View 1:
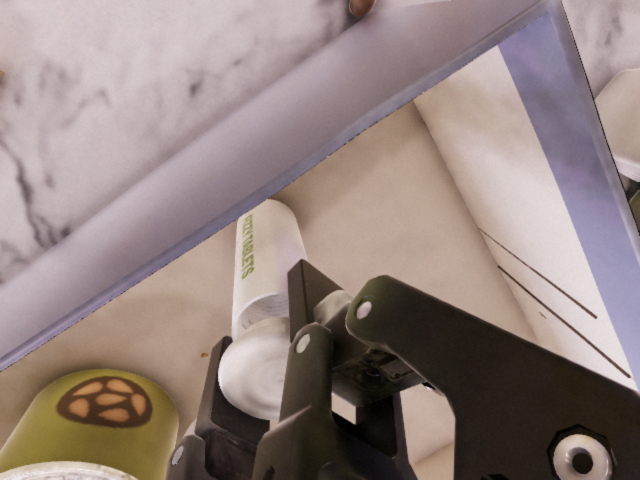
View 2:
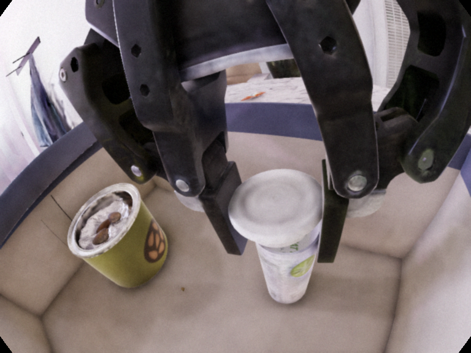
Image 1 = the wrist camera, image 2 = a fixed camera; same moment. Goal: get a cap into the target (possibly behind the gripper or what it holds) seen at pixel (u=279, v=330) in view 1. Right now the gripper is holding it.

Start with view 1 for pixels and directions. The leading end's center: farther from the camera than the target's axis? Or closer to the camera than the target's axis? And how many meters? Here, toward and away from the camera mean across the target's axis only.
Farther, 0.003 m
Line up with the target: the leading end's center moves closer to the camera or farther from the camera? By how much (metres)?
Closer, 0.003 m
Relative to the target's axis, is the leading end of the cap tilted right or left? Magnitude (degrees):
Right, 4.0°
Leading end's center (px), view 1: [280, 352]
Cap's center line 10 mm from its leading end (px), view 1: [280, 376]
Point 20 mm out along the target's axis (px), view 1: [284, 375]
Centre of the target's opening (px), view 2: [287, 223]
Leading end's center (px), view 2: [279, 217]
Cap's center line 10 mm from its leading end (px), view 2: [275, 199]
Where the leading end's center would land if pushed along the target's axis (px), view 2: [279, 227]
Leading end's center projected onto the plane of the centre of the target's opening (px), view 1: [278, 339]
